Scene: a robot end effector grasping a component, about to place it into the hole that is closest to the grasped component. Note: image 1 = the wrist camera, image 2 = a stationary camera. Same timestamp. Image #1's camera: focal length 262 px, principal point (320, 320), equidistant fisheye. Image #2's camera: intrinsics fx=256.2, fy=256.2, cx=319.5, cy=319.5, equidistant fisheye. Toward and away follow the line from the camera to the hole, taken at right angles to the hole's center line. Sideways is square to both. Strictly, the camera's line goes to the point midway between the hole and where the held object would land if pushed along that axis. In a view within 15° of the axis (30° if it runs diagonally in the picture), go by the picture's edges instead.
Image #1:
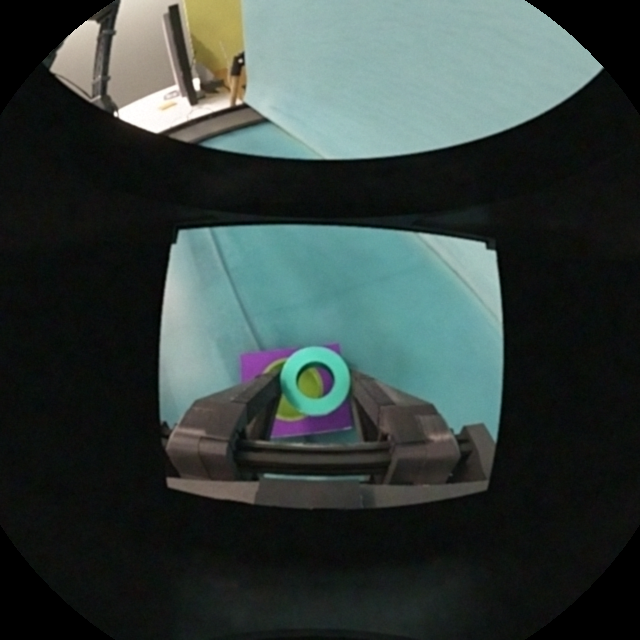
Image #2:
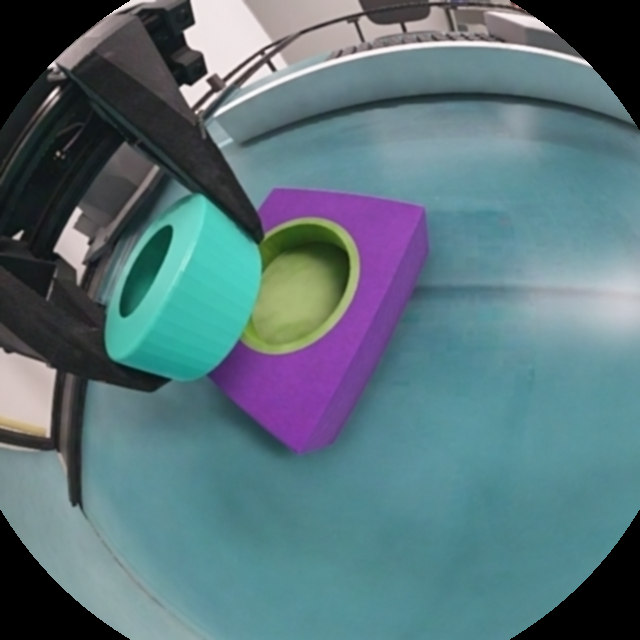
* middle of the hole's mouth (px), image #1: (290, 388)
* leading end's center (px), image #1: (315, 384)
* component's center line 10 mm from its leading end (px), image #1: (315, 382)
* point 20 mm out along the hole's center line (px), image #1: (287, 382)
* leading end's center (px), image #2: (200, 301)
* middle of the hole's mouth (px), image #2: (284, 278)
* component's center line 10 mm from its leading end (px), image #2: (171, 285)
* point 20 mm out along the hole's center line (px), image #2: (247, 245)
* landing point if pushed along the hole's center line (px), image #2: (248, 325)
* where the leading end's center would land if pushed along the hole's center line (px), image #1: (315, 390)
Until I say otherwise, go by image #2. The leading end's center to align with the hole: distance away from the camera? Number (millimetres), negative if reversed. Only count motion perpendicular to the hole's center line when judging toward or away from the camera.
-2
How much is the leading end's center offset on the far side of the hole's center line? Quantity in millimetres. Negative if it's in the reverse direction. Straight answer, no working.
2
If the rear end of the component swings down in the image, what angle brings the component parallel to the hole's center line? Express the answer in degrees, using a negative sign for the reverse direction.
0
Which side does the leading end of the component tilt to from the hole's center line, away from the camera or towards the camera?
towards
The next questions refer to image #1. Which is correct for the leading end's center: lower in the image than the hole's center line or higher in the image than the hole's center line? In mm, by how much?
1 mm lower
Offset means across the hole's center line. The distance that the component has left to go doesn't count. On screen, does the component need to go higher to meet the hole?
Yes
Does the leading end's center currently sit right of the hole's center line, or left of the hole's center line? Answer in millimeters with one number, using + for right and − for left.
20
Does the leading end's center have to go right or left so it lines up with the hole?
left
